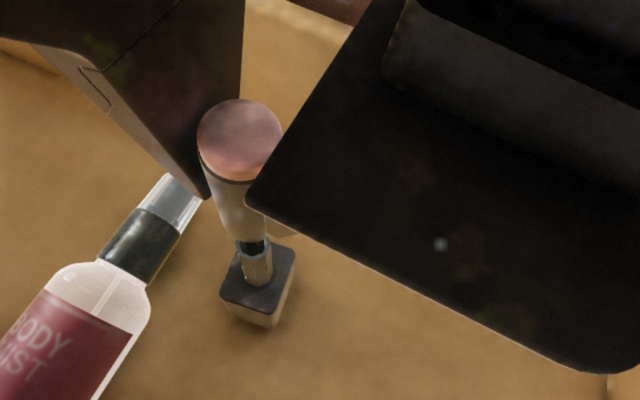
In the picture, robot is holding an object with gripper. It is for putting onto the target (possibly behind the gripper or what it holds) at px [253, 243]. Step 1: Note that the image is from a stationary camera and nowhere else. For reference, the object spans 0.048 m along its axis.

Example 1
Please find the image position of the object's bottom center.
(251, 213)
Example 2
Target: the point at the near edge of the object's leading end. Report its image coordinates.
(256, 241)
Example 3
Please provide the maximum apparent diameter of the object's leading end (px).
60 px
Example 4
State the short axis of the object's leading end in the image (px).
56 px
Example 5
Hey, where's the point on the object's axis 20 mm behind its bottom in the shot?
(247, 188)
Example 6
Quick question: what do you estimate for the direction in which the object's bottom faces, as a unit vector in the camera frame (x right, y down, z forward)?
[-0.12, 0.34, 0.93]
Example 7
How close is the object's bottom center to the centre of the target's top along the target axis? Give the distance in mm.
31.6 mm
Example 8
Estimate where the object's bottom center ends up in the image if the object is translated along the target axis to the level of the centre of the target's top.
(257, 248)
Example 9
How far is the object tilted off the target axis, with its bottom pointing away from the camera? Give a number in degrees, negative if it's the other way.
+6
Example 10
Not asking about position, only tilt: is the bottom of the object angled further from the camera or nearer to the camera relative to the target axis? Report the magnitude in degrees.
Further, 6°
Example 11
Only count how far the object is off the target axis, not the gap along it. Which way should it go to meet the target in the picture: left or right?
Left
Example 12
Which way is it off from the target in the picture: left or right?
Right
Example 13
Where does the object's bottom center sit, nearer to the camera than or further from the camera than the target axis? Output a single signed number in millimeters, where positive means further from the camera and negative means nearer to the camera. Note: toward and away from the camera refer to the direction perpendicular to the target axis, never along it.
-2.3
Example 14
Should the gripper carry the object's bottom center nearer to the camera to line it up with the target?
No
